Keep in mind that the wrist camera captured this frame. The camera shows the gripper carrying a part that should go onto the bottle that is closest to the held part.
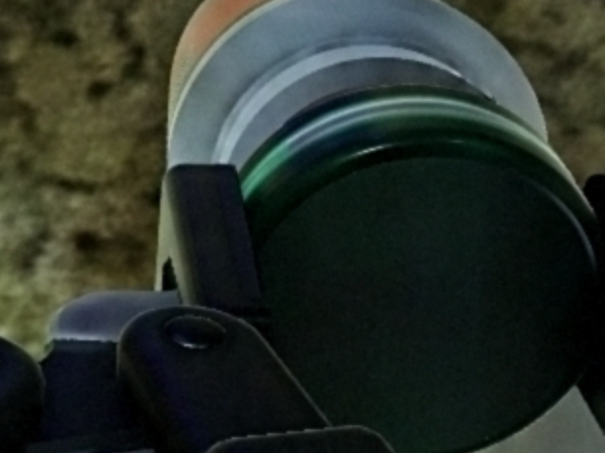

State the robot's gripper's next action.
Tilt the part's rear end 3 degrees left and 13 degrees up in the image, pivoting on its leading end. Then guide it straight on.
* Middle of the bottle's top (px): (375, 211)
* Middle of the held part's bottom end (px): (392, 249)
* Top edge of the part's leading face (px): (412, 82)
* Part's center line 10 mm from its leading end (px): (408, 294)
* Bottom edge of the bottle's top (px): (366, 359)
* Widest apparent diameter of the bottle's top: 321 px
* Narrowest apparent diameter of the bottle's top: 298 px

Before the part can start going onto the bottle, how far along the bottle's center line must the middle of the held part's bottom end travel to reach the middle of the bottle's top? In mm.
Hard to tell from nearly end-on: roughly 7 to 27 mm. A look from the side would help.
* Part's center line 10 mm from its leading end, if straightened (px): (405, 273)
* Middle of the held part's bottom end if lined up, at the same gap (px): (395, 247)
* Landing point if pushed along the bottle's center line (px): (372, 213)
